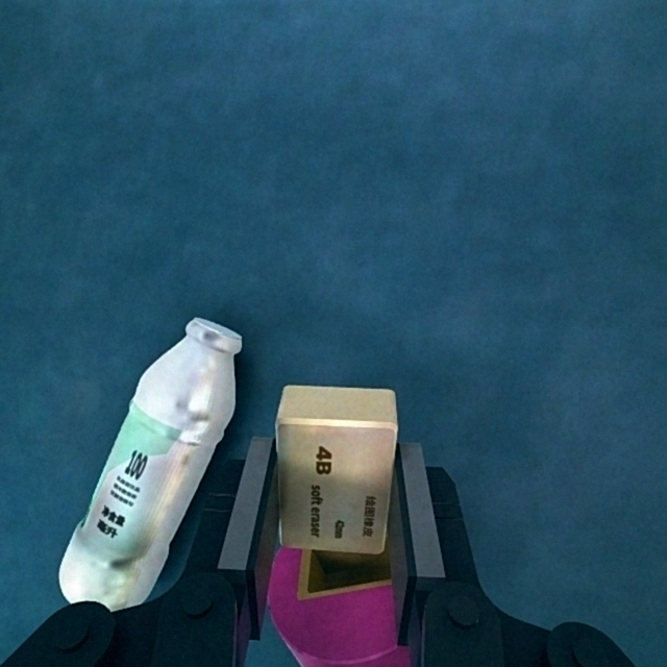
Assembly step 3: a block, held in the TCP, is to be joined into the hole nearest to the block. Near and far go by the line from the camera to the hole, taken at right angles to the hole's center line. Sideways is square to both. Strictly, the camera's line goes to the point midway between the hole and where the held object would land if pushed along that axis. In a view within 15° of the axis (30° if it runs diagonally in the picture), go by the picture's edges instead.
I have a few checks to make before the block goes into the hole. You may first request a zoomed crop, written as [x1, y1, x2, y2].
[150, 287, 530, 667]
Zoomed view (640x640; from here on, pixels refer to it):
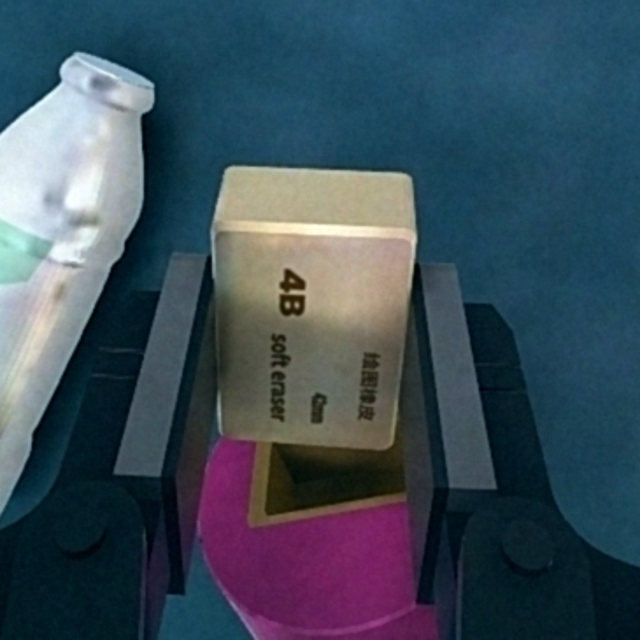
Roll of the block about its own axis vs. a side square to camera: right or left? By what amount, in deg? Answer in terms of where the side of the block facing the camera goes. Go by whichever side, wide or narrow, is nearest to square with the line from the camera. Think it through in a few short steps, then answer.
Across its leading end, its midline runs from (225, 410) to (391, 419)
Square to the camera, that would run from (225, 412) to (391, 416)
So it's rolled about 2° left
Answer: 2 degrees left
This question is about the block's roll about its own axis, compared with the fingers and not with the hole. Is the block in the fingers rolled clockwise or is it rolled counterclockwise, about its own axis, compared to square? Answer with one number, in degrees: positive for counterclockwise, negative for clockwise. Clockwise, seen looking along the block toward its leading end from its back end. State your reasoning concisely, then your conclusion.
Across its leading end, its midline runs from (225, 410) to (391, 419)
Square in the fingers, that would run from (225, 411) to (391, 417)
So it's rolled about 1° clockwise
Answer: -1
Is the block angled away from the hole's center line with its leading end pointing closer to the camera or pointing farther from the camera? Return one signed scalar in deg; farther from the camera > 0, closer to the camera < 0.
+9
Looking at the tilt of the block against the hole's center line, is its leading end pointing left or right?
left
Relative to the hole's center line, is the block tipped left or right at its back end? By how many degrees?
18 degrees right
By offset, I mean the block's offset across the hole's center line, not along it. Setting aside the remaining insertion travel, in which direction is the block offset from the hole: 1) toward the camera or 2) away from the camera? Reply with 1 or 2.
1
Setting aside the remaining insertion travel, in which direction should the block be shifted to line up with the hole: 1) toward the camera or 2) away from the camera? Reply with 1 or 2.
2
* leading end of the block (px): (308, 414)
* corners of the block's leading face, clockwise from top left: (230, 377), (390, 386), (392, 454), (219, 444)
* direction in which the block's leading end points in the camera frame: [-0.01, 0.86, 0.51]
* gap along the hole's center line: 18.9 mm
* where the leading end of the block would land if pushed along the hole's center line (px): (345, 487)
